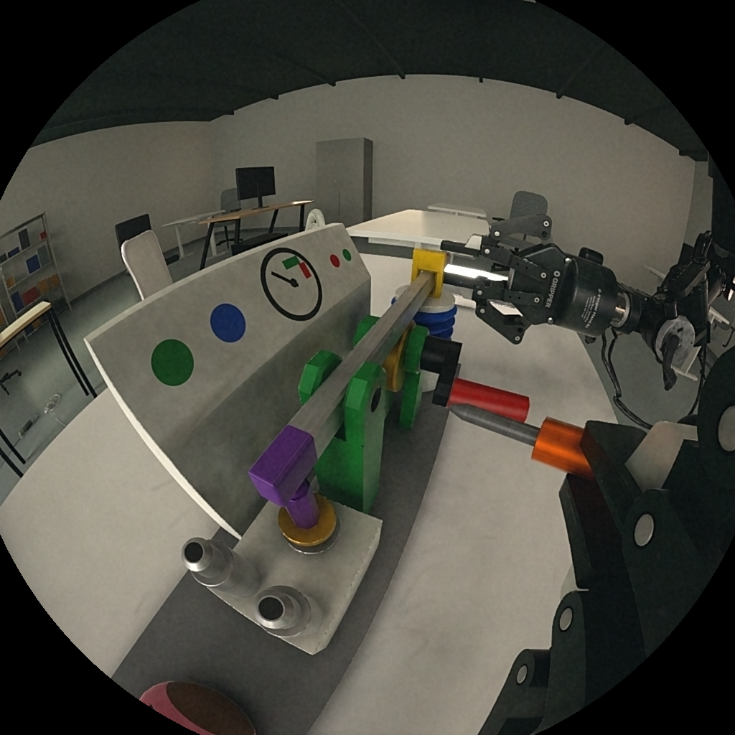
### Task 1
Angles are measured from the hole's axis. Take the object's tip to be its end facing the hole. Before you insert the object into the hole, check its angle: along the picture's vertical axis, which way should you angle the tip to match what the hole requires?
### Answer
Down
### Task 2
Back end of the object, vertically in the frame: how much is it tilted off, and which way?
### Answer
4°, down
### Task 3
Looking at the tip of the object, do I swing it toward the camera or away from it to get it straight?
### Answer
Toward
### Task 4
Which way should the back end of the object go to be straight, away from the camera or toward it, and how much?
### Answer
Away from the camera, 25 degrees.
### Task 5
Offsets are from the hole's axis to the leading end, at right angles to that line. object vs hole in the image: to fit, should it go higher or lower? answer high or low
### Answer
low
